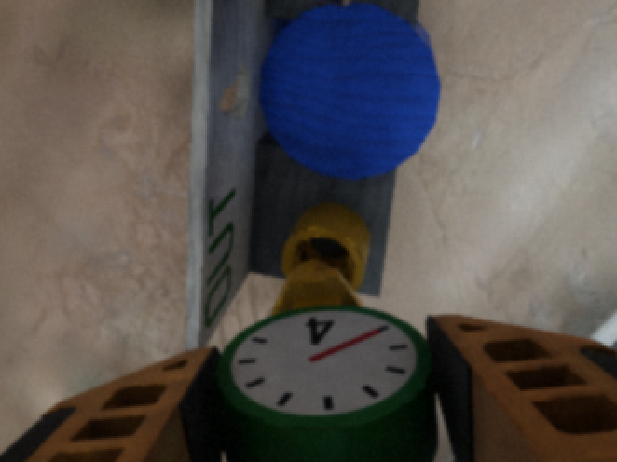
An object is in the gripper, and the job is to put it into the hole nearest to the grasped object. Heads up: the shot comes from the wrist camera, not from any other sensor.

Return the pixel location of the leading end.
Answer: [313, 278]
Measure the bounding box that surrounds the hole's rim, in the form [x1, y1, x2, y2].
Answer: [291, 237, 353, 294]
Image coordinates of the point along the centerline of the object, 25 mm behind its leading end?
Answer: [317, 314]
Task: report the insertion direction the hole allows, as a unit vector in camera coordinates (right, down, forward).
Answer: [0.23, -0.23, 0.95]
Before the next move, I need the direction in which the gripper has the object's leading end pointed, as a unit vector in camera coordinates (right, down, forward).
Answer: [0.00, -0.11, 0.99]
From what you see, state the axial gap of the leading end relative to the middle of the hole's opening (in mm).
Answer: 8
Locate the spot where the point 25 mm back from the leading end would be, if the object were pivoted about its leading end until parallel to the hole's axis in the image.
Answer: [297, 323]
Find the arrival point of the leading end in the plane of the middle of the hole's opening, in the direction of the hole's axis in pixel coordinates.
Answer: [317, 267]
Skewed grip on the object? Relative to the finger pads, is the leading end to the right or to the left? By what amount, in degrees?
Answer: 1.3 degrees left
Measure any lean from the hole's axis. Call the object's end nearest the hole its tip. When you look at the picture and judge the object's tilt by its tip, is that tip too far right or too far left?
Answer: The tip is too far left.
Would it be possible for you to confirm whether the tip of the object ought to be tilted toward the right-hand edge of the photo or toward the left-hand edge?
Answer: It ought to be tilted toward the right-hand edge.
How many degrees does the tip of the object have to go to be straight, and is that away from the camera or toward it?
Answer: 11.3°, toward the camera
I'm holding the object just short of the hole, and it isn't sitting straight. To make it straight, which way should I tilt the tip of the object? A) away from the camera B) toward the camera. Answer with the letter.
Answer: B
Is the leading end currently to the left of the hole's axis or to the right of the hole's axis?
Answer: Left
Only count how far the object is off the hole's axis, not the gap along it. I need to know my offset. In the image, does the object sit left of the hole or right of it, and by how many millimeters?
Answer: Left of it, 1 mm
